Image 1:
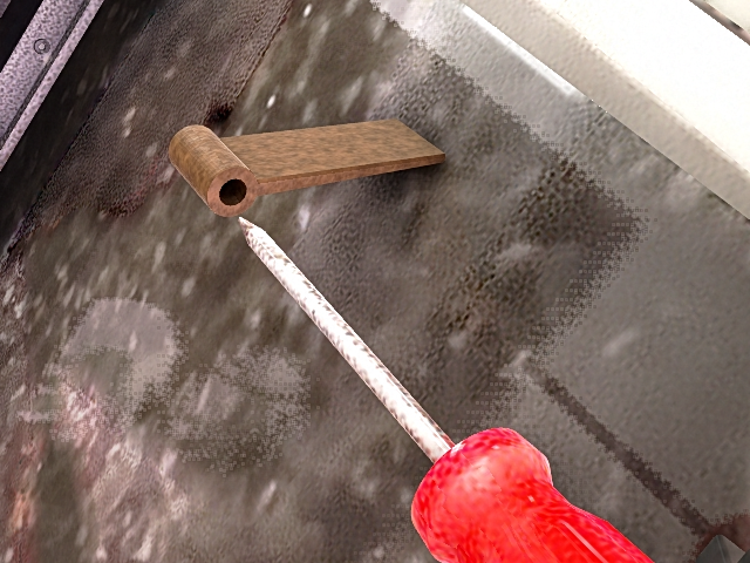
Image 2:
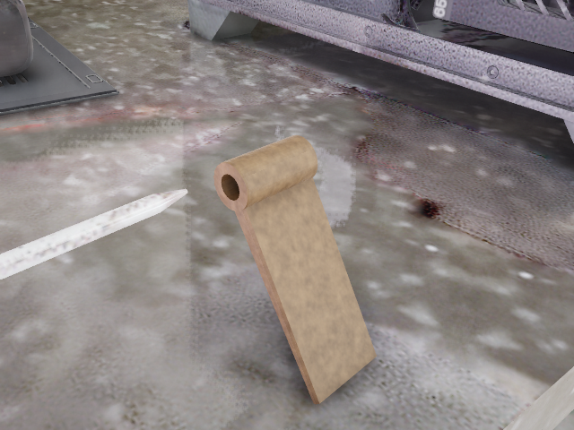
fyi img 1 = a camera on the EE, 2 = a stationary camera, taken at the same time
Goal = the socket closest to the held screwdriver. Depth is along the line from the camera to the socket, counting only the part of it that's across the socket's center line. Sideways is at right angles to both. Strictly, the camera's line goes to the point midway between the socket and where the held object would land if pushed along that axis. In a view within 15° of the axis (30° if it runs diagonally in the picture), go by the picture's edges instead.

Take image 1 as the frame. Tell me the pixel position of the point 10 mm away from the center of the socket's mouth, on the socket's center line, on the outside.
(249, 210)
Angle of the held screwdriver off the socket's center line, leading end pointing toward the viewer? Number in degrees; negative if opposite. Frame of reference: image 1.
1
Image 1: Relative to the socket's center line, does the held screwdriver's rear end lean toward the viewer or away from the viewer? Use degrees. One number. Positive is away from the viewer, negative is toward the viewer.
1
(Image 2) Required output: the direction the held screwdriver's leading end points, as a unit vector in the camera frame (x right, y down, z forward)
[0.71, -0.35, 0.61]
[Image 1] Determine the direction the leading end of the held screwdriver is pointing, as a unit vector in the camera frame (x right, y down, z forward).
[-0.51, -0.52, 0.69]
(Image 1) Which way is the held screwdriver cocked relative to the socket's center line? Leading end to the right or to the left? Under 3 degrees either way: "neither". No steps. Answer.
neither
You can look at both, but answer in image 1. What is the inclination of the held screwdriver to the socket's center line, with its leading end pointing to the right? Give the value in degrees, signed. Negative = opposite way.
1
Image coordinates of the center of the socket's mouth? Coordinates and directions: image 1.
(233, 192)
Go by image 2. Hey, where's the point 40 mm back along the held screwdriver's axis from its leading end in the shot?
(26, 255)
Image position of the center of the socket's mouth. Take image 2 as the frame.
(230, 187)
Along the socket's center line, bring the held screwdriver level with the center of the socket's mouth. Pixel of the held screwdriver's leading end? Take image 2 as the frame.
(224, 175)
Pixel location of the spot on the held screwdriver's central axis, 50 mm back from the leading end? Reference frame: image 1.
(343, 340)
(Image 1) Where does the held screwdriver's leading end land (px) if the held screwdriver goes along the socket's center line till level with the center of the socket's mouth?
(220, 196)
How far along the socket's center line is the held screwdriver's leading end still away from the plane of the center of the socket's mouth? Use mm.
12 mm
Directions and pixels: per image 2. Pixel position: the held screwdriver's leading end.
(186, 191)
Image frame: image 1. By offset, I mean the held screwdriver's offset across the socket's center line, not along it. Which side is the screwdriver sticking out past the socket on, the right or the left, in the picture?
left
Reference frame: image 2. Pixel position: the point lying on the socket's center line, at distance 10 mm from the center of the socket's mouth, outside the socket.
(199, 200)
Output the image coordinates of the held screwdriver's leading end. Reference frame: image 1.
(240, 219)
